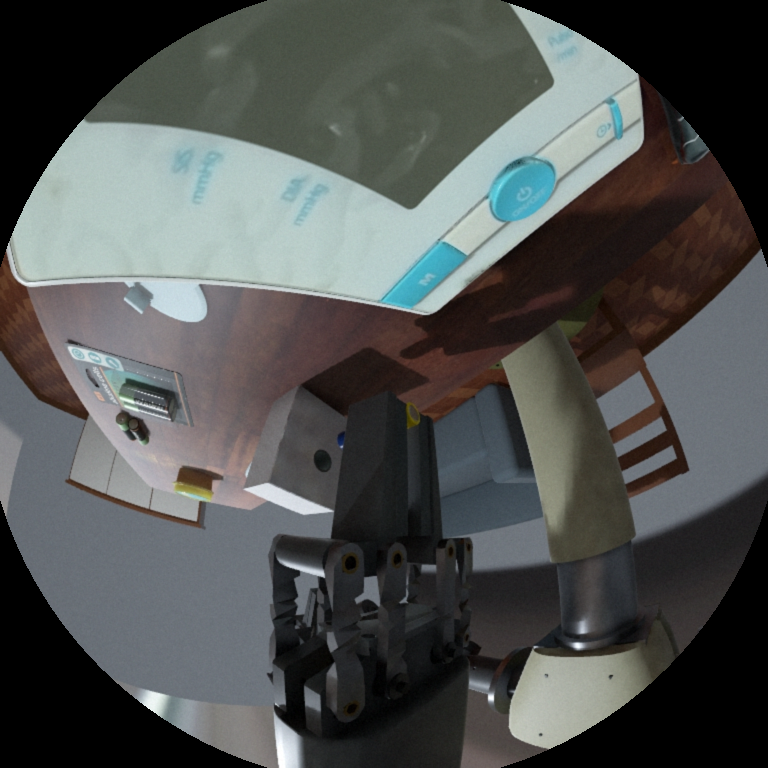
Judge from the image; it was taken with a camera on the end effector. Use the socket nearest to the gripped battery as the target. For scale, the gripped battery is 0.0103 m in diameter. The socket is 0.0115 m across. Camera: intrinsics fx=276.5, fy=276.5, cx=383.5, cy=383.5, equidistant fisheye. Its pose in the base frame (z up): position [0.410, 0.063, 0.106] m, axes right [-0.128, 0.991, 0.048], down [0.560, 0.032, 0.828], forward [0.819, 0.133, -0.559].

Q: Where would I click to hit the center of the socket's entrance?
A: (322,460)

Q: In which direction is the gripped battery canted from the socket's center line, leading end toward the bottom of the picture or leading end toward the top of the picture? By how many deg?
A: down, 1°

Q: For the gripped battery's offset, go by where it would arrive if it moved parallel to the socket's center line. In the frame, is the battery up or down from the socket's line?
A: It's up from the line in the frame.

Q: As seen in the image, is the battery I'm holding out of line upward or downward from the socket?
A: upward

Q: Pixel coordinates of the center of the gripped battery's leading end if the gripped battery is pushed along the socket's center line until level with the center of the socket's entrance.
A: (309,454)

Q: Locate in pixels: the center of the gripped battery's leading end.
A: (342,442)

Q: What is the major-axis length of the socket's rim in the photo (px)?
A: 19 px

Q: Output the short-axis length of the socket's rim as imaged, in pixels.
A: 14 px

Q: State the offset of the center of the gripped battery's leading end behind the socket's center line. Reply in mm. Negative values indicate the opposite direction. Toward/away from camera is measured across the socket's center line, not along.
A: -8.6

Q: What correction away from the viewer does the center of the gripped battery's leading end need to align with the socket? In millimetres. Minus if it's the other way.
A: 8.6

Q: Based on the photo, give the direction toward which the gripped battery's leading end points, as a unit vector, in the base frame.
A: [0.72, -0.69, 0.02]

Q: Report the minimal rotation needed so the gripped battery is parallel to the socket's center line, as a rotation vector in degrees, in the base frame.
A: [1, 1, 1]

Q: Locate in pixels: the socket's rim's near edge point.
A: (316,463)

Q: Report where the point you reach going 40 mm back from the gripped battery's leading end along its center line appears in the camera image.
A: (406,416)

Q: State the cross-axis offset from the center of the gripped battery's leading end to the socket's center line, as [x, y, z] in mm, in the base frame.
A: [7.2, 7.6, 1.1]

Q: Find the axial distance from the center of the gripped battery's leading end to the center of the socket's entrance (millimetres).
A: 28.4 mm
